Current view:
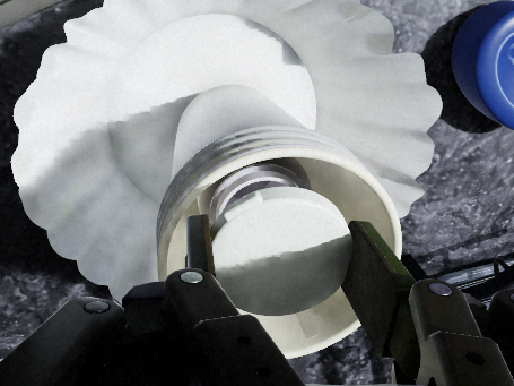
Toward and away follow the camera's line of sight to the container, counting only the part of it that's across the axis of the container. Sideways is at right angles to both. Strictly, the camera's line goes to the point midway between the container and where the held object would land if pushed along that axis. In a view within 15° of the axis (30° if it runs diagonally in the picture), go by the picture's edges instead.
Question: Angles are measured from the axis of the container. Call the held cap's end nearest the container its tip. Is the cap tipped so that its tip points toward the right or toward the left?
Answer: Its tip points toward the right.

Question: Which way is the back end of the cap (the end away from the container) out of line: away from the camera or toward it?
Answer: Away from the camera

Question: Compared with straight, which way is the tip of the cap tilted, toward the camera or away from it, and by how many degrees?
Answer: Toward the camera, 6°

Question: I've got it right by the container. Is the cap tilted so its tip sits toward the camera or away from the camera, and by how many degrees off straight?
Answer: Tip toward the camera, 6°

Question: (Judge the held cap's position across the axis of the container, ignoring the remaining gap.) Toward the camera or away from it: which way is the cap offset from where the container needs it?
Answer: Toward

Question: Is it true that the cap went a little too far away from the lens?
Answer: No
